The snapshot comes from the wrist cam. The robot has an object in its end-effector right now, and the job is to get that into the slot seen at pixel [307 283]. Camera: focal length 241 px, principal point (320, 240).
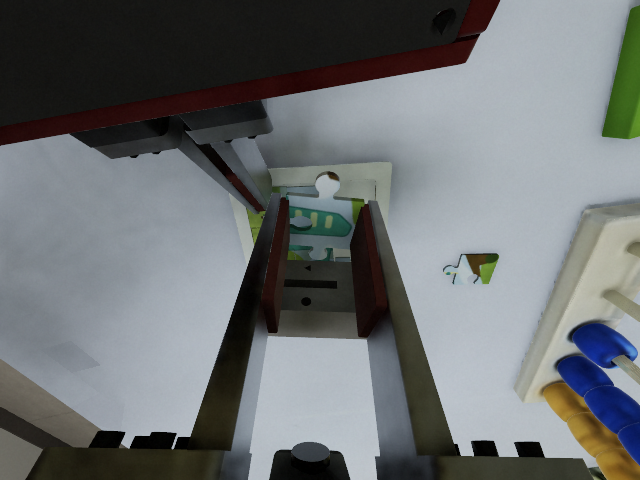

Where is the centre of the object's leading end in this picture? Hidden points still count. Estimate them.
(317, 258)
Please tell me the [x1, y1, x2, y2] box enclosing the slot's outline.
[277, 278, 337, 288]
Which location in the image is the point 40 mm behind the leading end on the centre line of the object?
(326, 194)
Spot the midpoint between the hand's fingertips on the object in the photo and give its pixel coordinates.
(322, 222)
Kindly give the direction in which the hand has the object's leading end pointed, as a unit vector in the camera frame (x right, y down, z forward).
[-0.09, 0.63, 0.77]
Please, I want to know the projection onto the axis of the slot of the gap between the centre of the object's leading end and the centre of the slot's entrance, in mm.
18.3 mm
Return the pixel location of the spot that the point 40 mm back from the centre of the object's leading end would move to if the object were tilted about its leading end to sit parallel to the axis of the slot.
(320, 185)
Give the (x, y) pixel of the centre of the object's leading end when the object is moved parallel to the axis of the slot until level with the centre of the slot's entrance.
(316, 281)
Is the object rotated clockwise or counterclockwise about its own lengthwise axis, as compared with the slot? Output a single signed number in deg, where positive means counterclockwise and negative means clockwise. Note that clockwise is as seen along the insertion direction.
-1
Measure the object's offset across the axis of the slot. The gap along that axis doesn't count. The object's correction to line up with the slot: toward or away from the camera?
Toward
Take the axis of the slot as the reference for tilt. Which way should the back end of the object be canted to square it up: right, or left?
It should be canted left.
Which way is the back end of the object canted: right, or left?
It's canted right.
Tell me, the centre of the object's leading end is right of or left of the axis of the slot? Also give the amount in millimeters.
right, 4.9 mm
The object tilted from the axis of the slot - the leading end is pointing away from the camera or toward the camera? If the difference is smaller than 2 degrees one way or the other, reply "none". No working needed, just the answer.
away
